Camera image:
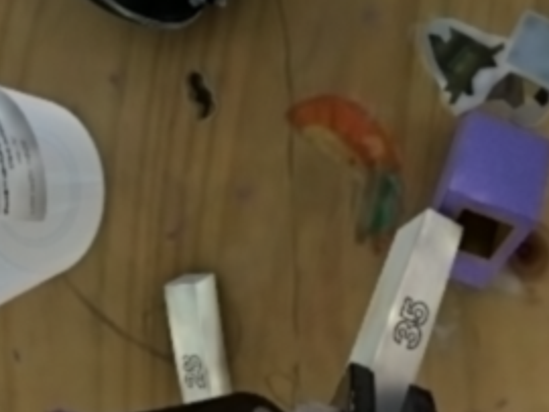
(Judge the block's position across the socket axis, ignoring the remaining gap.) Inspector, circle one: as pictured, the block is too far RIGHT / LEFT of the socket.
Left

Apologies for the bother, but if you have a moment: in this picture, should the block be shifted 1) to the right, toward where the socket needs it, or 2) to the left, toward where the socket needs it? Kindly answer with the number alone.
1

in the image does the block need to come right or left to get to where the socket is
right

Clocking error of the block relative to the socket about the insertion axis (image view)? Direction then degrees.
CW 16 deg

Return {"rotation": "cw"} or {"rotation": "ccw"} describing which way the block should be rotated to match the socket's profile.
{"rotation": "ccw"}

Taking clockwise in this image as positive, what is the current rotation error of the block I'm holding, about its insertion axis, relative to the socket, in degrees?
+16°
